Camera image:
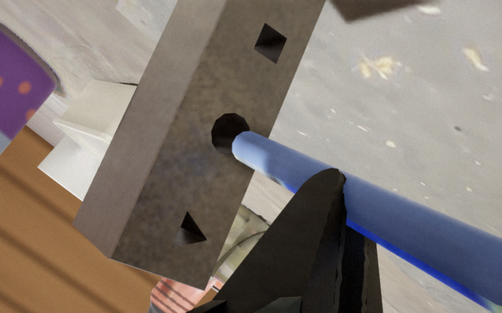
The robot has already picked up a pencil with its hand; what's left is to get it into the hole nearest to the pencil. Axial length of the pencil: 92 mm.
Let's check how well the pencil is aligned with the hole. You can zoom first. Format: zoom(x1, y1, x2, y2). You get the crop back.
zoom(170, 40, 320, 190)
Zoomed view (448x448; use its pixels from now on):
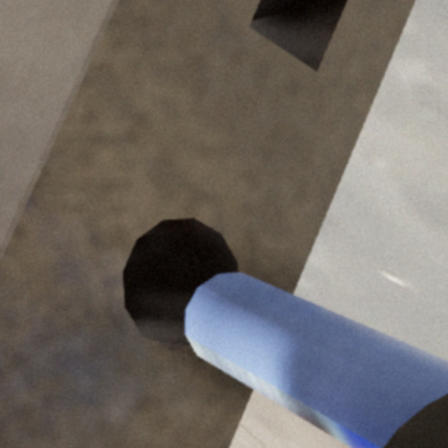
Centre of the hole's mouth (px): [182, 284]
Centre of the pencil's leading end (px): [229, 319]
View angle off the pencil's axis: 25 deg
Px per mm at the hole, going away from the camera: 9.7
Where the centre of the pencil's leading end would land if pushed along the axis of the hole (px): [182, 315]
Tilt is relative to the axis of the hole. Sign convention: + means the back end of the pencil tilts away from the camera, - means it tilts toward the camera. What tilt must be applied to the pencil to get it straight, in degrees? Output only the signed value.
+6
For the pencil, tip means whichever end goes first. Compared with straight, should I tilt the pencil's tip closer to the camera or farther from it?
Closer to the camera.
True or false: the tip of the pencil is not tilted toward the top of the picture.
False
